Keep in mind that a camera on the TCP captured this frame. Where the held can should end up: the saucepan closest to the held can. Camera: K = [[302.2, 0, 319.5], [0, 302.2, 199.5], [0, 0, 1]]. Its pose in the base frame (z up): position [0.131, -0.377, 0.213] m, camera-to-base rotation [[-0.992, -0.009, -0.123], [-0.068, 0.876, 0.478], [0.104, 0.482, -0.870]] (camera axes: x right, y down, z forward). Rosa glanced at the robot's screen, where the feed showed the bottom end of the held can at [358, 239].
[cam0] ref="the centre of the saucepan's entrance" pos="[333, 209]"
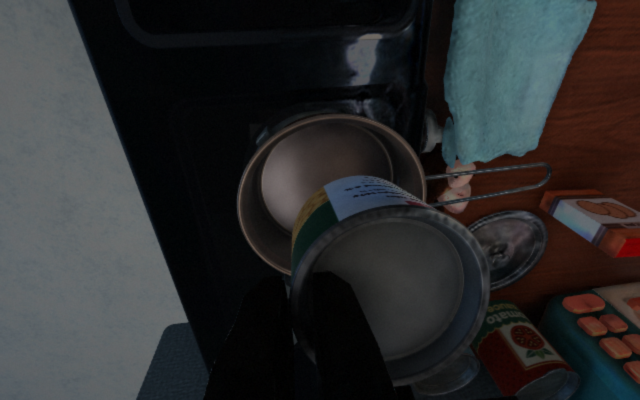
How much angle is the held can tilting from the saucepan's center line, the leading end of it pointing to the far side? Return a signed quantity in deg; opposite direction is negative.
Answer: +14
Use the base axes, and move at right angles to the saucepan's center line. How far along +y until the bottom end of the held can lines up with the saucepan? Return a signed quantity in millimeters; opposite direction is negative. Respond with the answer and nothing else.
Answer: -11
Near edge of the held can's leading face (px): [337, 178]
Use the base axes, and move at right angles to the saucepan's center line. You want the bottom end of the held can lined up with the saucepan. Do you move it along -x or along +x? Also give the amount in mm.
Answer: +x, 12 mm
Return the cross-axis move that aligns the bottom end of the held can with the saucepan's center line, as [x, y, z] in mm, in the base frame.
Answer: [11.6, -10.8, 0.0]
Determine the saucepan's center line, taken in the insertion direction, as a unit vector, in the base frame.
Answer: [0.00, 0.00, -1.00]
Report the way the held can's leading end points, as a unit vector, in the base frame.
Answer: [-0.03, 0.25, -0.97]
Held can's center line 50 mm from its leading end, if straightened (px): [387, 323]
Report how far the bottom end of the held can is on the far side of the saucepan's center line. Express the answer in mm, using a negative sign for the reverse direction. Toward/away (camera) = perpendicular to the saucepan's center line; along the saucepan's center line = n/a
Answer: +14
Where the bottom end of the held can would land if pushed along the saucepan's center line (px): [353, 226]
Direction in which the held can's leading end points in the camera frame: [-0.08, -0.25, 0.96]
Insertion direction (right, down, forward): [-0.10, -0.48, 0.87]
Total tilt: 14°
